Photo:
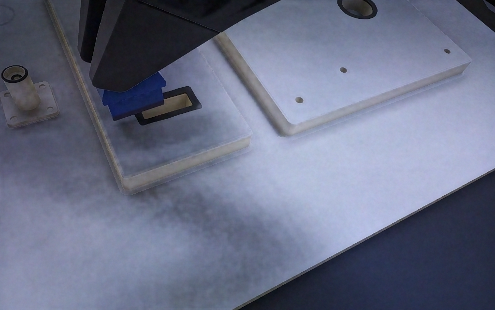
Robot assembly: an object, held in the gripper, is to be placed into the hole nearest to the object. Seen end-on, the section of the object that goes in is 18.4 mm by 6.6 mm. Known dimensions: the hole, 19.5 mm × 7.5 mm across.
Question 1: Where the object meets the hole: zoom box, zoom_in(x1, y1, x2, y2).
zoom_in(60, 50, 260, 250)
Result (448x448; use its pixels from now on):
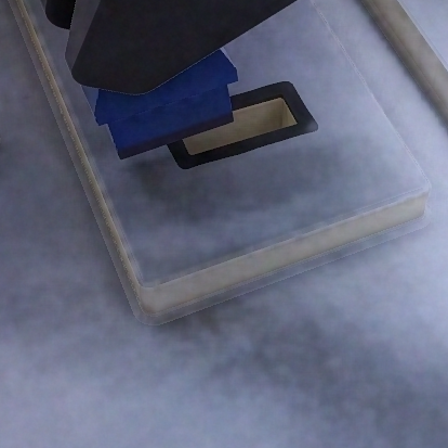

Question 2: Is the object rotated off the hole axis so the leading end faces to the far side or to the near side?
near side

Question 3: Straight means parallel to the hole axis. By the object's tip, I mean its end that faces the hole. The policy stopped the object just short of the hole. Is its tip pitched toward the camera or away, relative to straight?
Its tip is pitched toward the camera.
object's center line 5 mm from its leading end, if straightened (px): x=168, y=105
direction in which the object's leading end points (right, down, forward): [-0.05, 0.59, 0.80]

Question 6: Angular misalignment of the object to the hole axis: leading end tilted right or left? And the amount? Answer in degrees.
4.7 degrees right

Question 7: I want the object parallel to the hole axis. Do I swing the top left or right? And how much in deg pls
4.7 degrees right
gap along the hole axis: 5.7 mm
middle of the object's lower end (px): x=171, y=126
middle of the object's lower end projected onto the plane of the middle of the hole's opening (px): x=174, y=149

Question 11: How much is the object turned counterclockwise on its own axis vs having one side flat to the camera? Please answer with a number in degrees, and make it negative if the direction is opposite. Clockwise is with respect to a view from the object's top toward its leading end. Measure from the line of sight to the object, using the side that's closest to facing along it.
8.9

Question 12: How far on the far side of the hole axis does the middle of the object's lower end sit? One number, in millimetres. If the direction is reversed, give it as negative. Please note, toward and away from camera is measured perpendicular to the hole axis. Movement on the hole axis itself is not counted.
-4.7

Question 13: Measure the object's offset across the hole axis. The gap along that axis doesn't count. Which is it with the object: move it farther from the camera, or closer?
Move it farther from the camera, 4.7 mm.
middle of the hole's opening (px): x=237, y=123
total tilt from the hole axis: 5.8 degrees
